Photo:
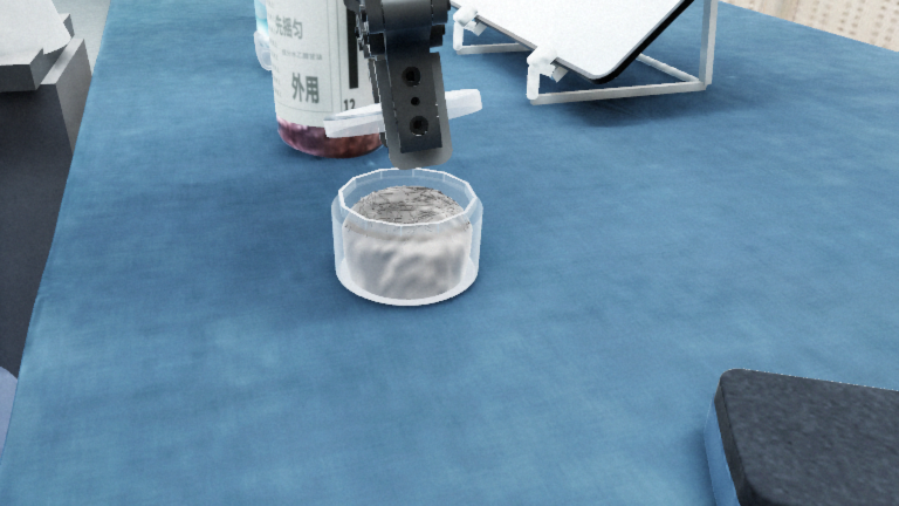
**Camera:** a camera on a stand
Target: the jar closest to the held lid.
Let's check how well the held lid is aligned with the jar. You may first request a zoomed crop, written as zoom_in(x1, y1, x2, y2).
zoom_in(240, 0, 530, 290)
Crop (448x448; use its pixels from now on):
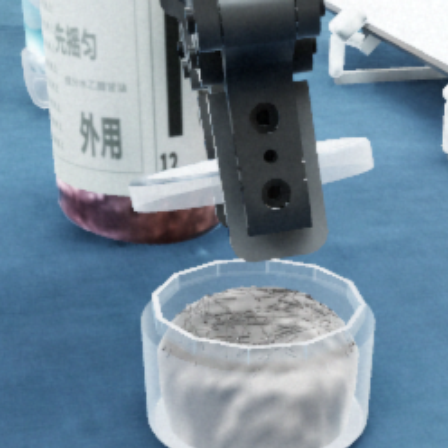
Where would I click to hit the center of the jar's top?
(258, 299)
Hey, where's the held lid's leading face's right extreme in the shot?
(373, 165)
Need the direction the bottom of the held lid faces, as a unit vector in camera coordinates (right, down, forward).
[0.17, 0.95, 0.27]
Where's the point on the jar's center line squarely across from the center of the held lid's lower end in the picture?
(259, 201)
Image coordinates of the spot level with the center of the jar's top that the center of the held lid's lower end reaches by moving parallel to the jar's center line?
(253, 283)
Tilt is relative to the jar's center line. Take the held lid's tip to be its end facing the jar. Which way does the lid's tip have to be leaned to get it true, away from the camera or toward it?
Away
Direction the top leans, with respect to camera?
Away from the camera.
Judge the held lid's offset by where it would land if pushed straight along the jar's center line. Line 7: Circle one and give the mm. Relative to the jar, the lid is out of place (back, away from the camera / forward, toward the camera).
Back, away from the camera, 10.4 mm
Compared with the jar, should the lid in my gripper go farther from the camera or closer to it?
It should go closer to the camera.
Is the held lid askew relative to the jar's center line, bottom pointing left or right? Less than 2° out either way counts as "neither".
right
